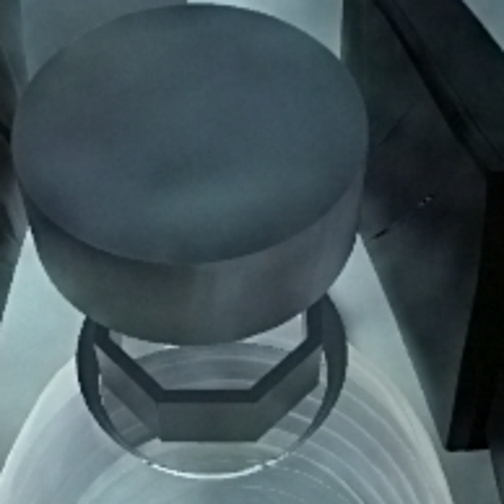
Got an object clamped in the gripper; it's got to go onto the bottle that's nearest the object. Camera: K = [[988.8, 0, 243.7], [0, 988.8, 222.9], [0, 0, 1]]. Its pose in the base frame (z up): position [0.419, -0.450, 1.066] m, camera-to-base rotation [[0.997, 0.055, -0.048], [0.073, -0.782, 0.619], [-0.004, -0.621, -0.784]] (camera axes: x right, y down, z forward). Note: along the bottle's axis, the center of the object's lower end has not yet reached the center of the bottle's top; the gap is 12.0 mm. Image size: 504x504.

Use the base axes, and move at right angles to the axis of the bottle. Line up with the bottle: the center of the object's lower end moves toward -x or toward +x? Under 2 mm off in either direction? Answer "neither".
neither
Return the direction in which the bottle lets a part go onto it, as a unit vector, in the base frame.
[0.00, 0.00, -1.00]
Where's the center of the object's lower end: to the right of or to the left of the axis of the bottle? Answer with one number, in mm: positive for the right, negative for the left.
-1
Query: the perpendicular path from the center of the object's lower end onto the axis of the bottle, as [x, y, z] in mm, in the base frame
[0.9, -1.8, 0.0]
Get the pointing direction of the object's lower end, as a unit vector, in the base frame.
[0.00, 0.01, -1.00]
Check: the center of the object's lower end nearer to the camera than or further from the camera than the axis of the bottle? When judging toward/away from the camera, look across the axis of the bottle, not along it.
Further
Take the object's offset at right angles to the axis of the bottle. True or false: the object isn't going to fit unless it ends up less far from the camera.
True
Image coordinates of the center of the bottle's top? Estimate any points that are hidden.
(209, 303)
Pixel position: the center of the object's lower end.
(196, 207)
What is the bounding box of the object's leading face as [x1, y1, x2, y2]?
[33, 92, 359, 348]
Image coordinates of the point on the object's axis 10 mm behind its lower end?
(190, 127)
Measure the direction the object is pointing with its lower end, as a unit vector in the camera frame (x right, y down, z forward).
[0.01, 0.61, 0.79]
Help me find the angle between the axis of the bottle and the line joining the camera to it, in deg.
34
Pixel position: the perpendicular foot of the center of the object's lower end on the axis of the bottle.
(204, 224)
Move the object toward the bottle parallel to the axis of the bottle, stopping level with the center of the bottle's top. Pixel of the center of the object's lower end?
(201, 287)
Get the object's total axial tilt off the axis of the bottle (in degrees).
1
